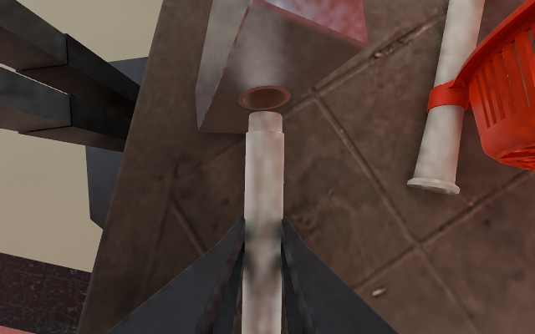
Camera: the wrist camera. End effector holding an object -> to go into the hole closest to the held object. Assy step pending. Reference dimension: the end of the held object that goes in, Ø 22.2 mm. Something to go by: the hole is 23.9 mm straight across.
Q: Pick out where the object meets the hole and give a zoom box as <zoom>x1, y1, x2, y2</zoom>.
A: <zoom>150, 30, 360, 240</zoom>
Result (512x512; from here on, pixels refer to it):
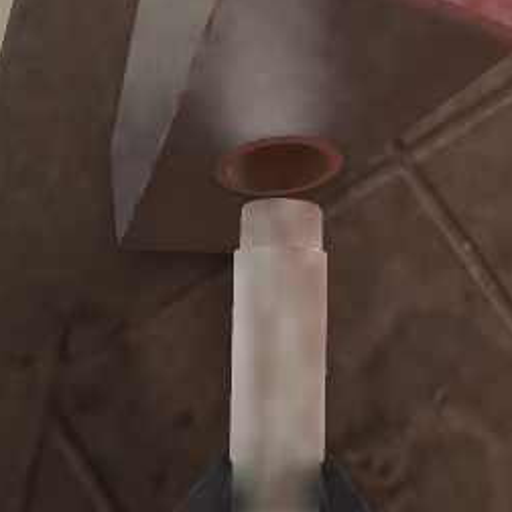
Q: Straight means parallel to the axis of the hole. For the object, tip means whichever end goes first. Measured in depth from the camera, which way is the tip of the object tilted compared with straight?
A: Toward the camera
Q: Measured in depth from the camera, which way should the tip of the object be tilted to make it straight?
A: Away from the camera
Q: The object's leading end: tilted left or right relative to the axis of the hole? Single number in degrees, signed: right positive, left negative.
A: 7.2
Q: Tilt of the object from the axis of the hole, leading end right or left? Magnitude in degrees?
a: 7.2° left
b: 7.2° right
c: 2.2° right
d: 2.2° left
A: b
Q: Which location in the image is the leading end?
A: (281, 208)
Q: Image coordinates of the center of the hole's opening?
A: (279, 169)
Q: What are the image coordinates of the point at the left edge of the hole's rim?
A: (227, 175)
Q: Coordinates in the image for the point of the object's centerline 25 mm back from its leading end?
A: (279, 314)
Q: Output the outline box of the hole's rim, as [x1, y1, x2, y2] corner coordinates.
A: [227, 143, 330, 190]
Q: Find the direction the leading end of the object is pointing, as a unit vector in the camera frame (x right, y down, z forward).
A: [0.02, -1.00, -0.05]
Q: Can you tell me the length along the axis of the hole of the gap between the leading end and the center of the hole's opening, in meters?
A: 0.0081
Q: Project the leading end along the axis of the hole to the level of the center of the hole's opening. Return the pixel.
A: (278, 175)
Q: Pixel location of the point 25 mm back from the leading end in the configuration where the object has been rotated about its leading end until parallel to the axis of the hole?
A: (292, 313)
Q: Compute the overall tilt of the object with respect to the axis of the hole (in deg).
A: 9.7
